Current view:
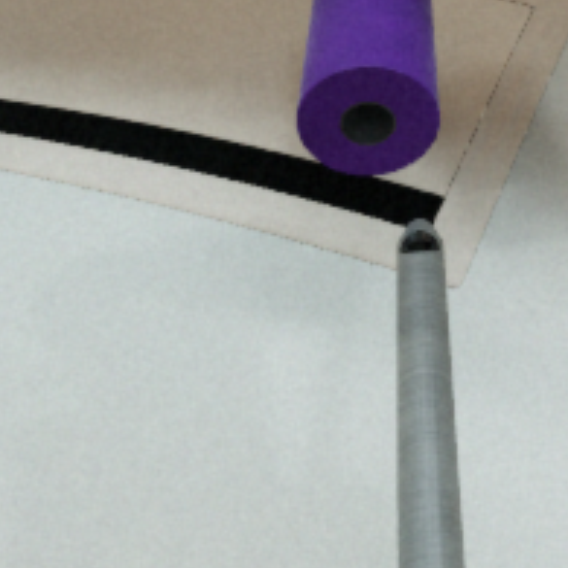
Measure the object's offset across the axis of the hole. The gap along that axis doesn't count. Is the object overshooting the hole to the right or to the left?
right

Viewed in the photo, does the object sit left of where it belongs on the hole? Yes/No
No

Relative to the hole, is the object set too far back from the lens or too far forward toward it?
Too far forward toward the lens, 1.9 mm.

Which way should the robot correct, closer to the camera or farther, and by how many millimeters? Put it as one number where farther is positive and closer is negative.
+1.9 mm

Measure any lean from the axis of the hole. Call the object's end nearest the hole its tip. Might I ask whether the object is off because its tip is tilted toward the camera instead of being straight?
No
